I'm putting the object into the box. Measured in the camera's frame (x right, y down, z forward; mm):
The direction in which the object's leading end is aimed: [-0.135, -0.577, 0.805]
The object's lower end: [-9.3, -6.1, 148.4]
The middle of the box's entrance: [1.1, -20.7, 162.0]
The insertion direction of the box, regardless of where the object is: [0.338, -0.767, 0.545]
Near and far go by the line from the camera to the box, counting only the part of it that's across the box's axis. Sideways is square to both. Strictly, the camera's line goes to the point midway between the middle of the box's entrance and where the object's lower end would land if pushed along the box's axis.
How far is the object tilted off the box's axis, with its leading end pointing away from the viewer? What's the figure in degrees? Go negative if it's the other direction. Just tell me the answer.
+28
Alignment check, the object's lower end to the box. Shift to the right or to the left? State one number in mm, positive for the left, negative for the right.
-3.7
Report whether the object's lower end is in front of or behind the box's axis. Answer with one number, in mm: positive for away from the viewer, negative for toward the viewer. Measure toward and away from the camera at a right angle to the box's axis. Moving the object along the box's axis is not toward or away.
-1.5
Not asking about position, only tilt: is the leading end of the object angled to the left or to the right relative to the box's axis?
left
